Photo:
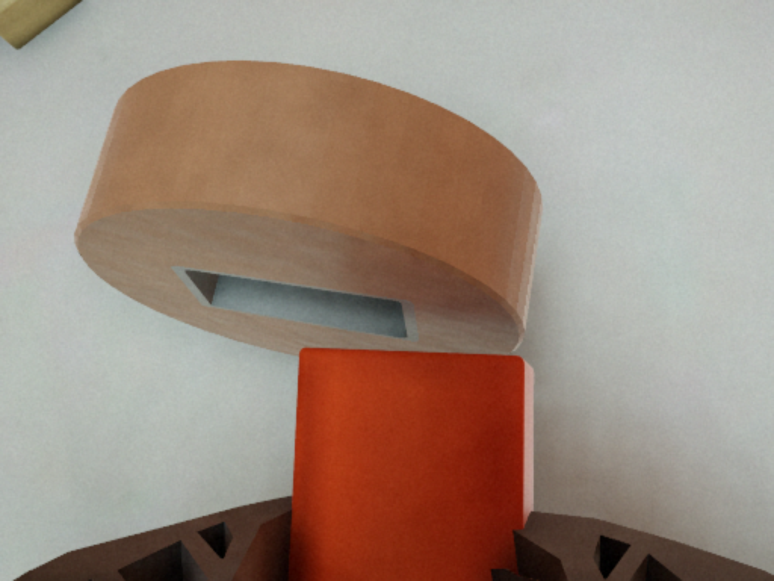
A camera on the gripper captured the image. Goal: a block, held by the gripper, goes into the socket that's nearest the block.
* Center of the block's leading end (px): [419, 352]
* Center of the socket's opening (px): [299, 304]
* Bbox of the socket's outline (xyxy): [181, 267, 408, 338]
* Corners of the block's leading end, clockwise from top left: [296, 344], [523, 347], [534, 360], [331, 357]
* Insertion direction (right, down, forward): [0.19, -0.93, 0.32]
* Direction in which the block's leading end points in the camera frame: [0.04, -0.98, 0.17]
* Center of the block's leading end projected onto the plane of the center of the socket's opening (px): [426, 310]
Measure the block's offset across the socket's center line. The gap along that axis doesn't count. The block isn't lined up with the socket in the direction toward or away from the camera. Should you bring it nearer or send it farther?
Farther
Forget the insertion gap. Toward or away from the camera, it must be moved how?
Away from the camera
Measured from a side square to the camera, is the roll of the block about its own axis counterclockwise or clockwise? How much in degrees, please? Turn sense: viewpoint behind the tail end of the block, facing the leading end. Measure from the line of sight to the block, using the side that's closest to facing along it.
Counterclockwise, 11.8°
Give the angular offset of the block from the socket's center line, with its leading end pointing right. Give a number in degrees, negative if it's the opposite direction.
-9.0
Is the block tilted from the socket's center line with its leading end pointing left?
Yes
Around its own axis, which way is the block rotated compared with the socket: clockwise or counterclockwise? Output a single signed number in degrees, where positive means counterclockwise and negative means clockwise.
8.2
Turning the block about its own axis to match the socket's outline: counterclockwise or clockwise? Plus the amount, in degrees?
Clockwise, 8.2°
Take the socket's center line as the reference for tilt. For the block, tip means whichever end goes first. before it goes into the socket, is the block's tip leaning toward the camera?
yes
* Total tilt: 12.1°
